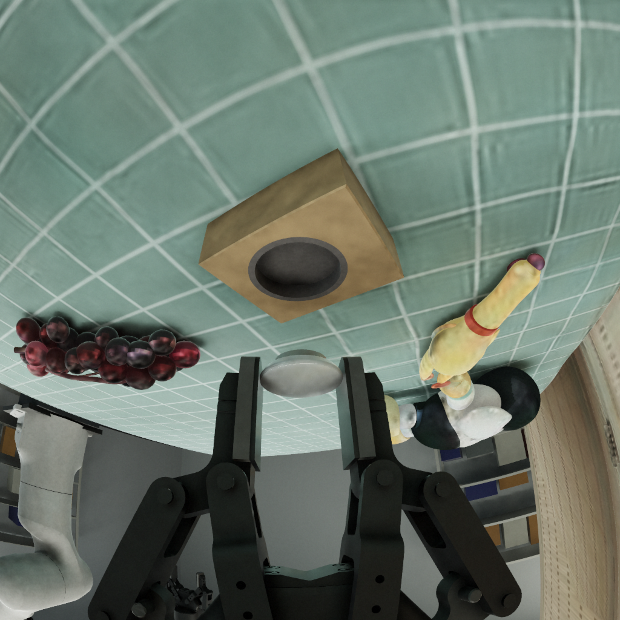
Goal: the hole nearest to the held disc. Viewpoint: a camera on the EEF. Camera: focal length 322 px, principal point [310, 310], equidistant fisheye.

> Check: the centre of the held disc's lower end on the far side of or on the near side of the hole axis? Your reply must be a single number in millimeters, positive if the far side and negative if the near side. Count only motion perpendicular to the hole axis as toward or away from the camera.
14.8
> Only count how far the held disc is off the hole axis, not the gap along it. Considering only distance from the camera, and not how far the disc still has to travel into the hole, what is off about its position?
It is too far from the camera
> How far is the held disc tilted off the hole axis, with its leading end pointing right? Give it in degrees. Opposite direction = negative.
0.3
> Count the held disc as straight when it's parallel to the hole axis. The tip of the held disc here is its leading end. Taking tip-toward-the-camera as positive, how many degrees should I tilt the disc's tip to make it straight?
4.7 degrees
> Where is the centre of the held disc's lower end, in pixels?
[300, 362]
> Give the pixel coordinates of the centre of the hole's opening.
[298, 272]
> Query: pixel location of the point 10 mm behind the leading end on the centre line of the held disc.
[301, 387]
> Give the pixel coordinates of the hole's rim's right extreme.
[340, 271]
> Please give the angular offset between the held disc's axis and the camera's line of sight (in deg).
61.7°
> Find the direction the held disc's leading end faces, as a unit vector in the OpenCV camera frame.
[-0.04, -0.79, 0.61]
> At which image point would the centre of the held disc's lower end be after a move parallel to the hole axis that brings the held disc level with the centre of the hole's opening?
[298, 295]
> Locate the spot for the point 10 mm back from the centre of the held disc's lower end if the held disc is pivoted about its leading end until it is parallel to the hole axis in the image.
[301, 388]
